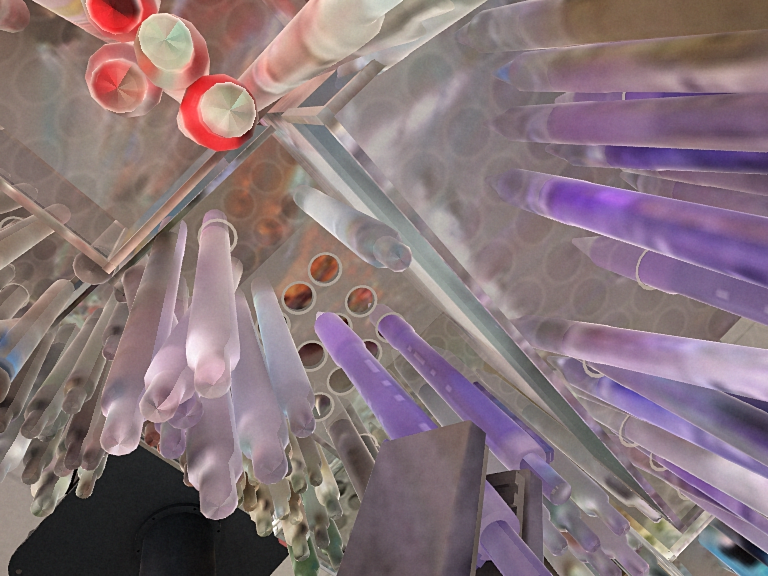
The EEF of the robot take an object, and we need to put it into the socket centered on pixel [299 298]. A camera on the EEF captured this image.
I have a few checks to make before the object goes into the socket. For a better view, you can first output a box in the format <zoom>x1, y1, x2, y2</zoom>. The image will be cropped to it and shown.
<zoom>250, 240, 370, 360</zoom>
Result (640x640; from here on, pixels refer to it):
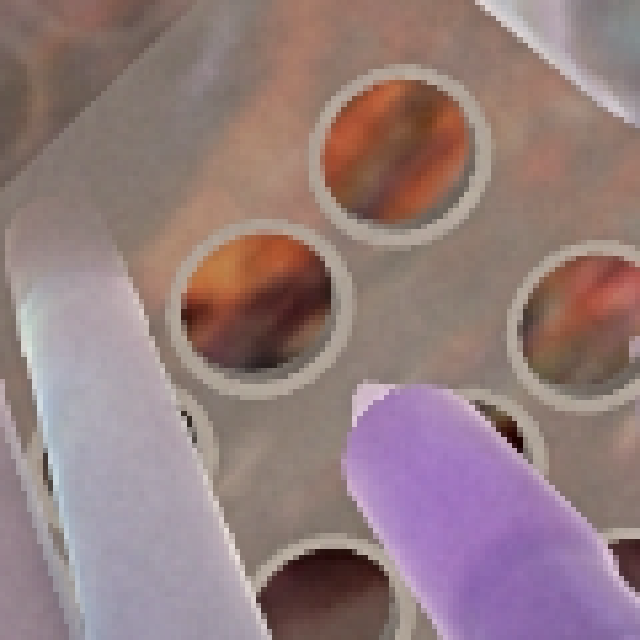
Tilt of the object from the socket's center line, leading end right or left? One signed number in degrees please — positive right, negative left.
-1
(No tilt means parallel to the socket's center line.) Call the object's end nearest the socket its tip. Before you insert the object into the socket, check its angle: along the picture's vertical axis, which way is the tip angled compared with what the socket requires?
Down
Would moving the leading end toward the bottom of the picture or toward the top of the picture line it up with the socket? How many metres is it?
Up, 0.007 m
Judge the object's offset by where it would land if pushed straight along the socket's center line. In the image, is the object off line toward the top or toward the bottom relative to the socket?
Toward the bottom
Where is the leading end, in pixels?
(364, 391)
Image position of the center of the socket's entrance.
(261, 309)
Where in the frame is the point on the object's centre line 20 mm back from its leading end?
(431, 475)
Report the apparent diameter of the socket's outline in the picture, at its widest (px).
161 px
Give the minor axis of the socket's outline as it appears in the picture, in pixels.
148 px
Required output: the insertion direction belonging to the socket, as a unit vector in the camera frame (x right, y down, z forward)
[-0.32, -0.28, 0.90]
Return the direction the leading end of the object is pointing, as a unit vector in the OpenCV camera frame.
[-0.34, -0.24, 0.91]
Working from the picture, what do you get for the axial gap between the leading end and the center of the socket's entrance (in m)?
0.001 m
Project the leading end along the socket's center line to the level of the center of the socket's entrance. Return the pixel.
(360, 384)
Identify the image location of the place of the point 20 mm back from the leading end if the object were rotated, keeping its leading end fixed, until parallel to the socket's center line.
(427, 487)
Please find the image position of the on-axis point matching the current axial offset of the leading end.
(265, 315)
